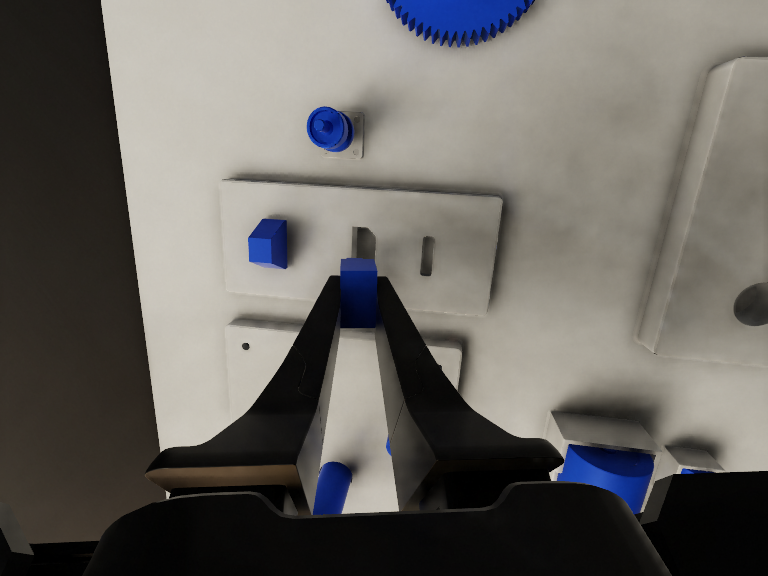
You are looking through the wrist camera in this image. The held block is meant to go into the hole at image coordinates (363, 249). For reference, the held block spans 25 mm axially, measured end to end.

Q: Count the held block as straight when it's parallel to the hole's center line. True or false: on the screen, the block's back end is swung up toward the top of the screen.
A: False
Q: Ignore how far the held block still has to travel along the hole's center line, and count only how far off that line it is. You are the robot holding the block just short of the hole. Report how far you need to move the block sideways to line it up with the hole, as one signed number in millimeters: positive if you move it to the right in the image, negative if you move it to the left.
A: +1.1 mm
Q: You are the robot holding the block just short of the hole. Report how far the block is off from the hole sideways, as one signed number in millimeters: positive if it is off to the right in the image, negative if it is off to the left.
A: -1.1 mm
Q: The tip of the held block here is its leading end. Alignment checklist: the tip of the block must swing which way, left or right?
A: right
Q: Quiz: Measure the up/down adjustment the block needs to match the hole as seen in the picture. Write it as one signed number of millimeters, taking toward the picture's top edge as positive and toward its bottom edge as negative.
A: +9.8 mm
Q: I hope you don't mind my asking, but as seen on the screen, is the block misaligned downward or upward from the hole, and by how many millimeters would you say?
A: Downward, 9.8 mm
